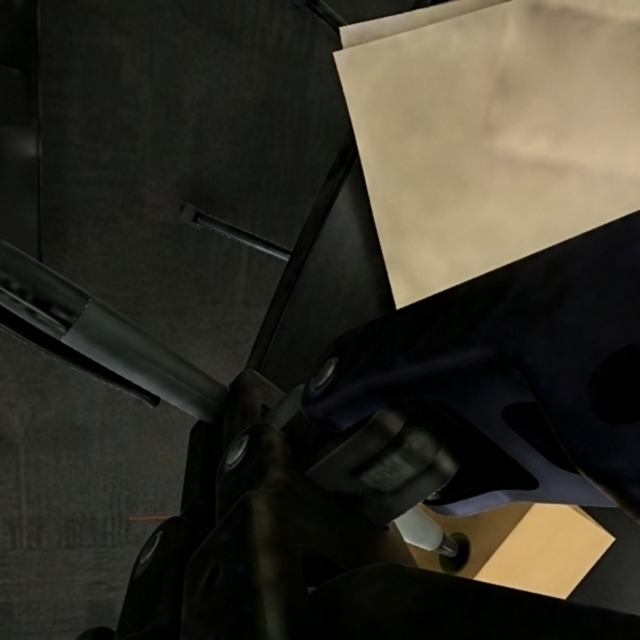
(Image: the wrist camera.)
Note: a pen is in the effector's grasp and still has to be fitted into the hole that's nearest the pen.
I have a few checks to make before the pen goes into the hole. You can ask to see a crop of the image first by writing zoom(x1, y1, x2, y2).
zoom(370, 480, 510, 620)
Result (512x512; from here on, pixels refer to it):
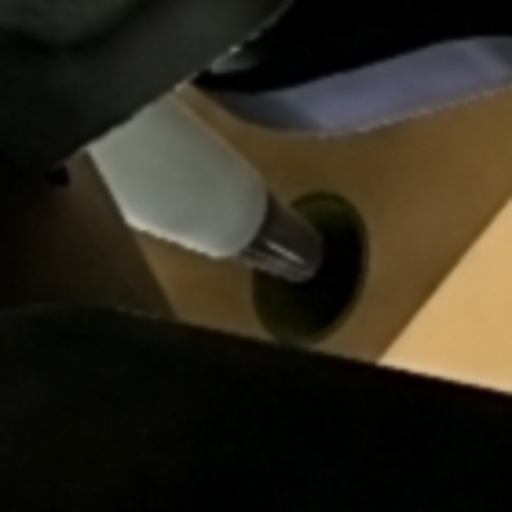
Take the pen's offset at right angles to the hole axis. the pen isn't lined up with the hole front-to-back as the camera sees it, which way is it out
forward, toward the camera
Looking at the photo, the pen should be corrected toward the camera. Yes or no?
No
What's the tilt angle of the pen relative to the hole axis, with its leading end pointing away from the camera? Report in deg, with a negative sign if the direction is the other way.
2
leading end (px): (304, 255)
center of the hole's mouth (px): (309, 267)
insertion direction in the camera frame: [0.76, 0.53, 0.36]
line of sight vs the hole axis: 46°
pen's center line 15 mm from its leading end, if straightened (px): (161, 175)
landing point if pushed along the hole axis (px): (327, 268)
